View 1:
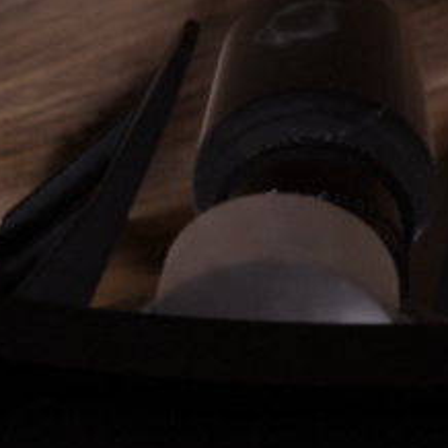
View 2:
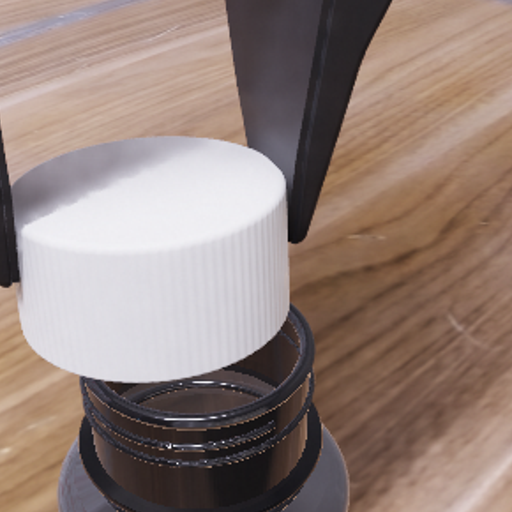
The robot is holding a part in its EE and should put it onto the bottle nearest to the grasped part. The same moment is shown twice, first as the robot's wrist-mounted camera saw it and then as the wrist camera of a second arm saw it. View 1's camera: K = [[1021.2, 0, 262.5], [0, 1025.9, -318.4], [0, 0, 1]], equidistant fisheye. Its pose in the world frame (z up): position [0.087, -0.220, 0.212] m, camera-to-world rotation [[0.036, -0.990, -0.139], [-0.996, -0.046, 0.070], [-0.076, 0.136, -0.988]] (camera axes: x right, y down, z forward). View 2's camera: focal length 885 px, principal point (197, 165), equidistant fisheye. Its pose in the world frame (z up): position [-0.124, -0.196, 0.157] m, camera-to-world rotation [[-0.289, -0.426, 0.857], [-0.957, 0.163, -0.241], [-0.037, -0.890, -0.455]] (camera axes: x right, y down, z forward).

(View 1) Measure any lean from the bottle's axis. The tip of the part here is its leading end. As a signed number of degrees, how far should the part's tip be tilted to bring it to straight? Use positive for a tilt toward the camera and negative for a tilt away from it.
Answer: +6°

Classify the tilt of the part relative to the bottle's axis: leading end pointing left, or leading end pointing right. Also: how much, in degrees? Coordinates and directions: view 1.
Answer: 0°

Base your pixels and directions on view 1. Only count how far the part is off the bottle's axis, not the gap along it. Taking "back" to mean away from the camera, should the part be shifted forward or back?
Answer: back

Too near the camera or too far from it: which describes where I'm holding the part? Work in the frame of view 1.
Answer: Too near the camera.
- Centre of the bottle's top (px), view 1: (307, 292)
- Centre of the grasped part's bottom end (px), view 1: (279, 288)
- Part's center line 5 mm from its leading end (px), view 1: (277, 306)
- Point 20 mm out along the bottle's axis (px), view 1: (302, 377)
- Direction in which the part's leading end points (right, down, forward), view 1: [0.07, -0.03, 1.00]
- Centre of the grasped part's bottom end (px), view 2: (154, 305)
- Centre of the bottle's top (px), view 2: (195, 339)
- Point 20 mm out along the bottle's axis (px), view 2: (189, 215)
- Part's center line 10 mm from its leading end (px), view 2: (148, 241)
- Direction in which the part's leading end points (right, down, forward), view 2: [0.06, 0.93, 0.36]
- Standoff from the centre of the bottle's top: 4 mm
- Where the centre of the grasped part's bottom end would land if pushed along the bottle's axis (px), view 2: (156, 328)
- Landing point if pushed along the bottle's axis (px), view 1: (281, 273)
